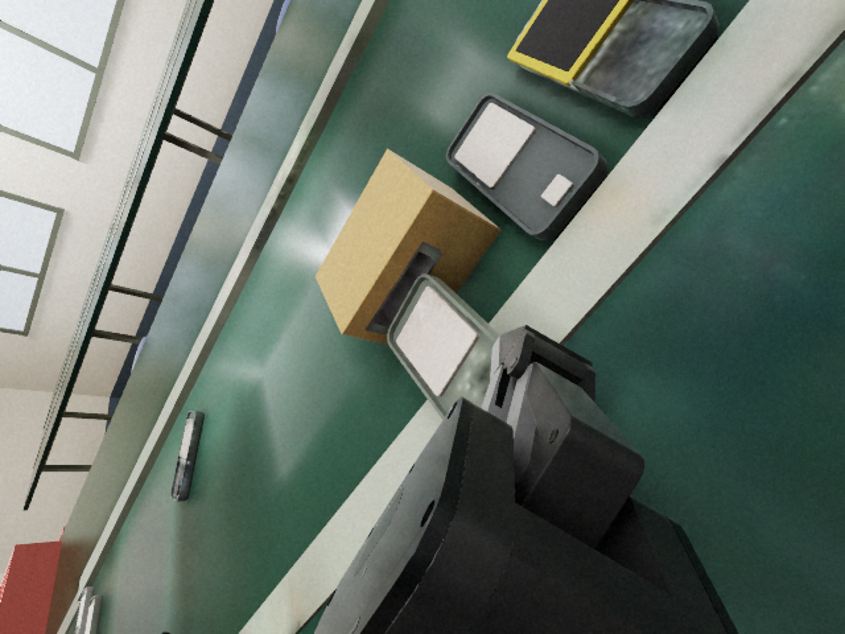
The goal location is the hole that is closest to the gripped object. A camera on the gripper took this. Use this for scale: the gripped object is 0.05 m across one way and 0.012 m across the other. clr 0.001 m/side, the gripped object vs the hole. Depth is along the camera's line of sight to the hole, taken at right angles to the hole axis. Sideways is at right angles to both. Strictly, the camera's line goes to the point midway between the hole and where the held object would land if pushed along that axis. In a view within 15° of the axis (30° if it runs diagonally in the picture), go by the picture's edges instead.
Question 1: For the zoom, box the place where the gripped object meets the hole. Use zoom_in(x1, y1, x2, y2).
zoom_in(330, 170, 620, 460)
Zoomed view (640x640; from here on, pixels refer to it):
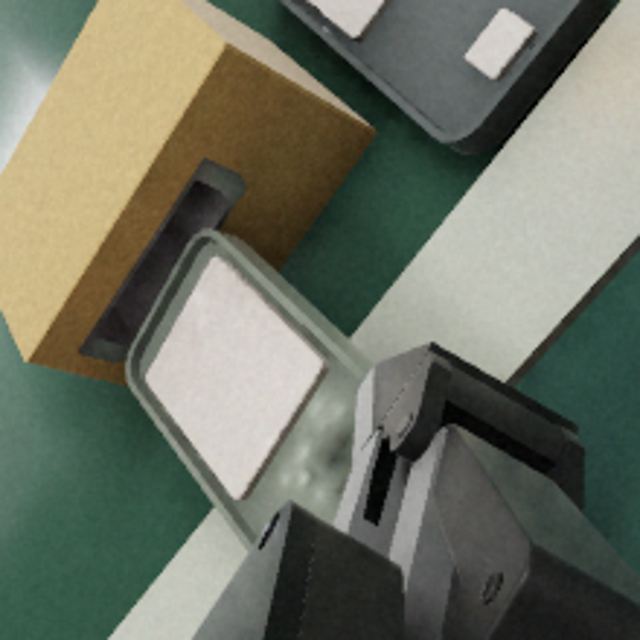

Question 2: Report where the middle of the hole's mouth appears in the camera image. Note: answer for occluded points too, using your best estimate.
(162, 268)

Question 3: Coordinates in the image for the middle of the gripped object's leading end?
(174, 300)

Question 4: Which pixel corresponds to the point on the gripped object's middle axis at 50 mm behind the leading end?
(269, 409)

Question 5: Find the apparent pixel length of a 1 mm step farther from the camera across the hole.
2.8

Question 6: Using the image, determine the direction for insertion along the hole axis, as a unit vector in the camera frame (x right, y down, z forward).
[-0.42, -0.60, 0.69]

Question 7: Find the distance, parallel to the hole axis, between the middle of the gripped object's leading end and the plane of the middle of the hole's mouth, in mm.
1.5 mm

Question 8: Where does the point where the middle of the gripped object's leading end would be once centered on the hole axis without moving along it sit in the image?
(165, 271)

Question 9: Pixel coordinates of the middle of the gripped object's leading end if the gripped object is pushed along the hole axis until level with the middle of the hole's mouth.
(172, 297)

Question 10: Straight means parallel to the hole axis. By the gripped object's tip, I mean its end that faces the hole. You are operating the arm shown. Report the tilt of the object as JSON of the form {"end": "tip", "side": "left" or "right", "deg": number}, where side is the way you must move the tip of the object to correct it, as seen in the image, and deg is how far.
{"end": "tip", "side": "right", "deg": 5}

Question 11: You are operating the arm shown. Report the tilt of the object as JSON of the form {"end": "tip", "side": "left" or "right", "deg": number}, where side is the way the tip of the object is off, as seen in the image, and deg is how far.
{"end": "tip", "side": "left", "deg": 5}

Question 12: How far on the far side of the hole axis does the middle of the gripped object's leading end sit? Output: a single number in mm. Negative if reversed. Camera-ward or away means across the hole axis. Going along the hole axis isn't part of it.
+10.7

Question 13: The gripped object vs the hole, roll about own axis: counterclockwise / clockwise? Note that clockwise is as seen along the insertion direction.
Counterclockwise

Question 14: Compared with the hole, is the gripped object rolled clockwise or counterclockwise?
Counterclockwise

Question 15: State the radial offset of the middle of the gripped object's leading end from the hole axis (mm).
10.9 mm
